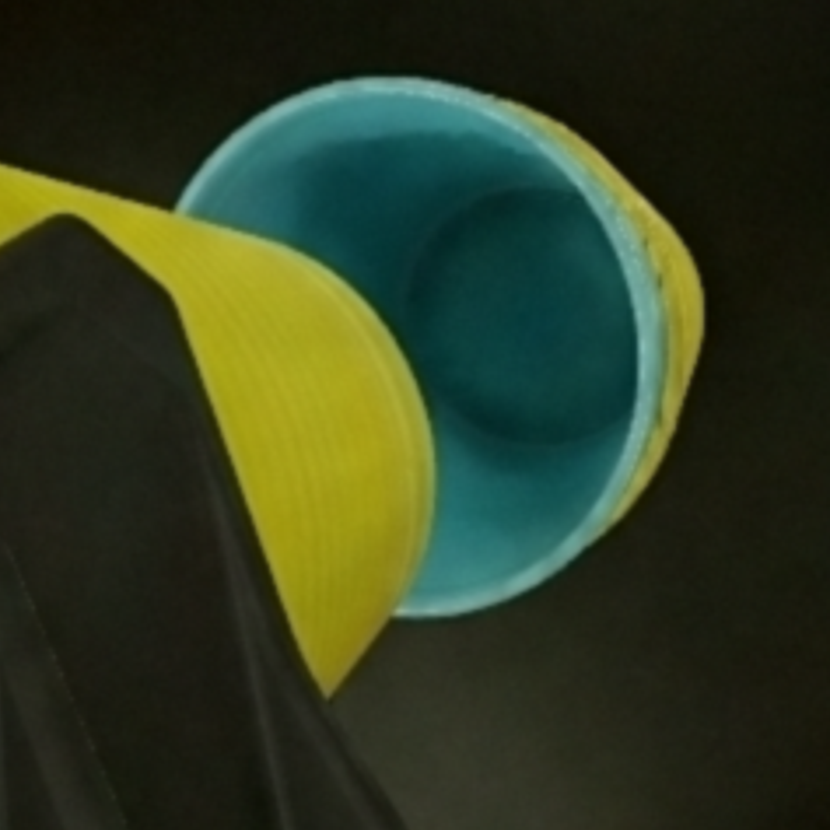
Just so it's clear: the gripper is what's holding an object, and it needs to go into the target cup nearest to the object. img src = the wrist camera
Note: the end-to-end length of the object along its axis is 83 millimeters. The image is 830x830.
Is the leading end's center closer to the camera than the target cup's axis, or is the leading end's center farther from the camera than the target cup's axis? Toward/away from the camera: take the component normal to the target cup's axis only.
farther
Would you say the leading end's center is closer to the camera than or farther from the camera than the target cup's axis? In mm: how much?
farther, 7.0 mm
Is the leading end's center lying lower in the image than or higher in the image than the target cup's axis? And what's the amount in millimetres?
lower, 9.1 mm
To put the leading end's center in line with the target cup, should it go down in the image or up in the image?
up
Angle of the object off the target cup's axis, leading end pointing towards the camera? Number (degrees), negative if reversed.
0.0
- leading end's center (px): (225, 452)
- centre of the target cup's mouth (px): (369, 346)
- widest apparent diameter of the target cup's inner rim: 512 px
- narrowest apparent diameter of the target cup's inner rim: 473 px
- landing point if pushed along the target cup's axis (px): (343, 417)
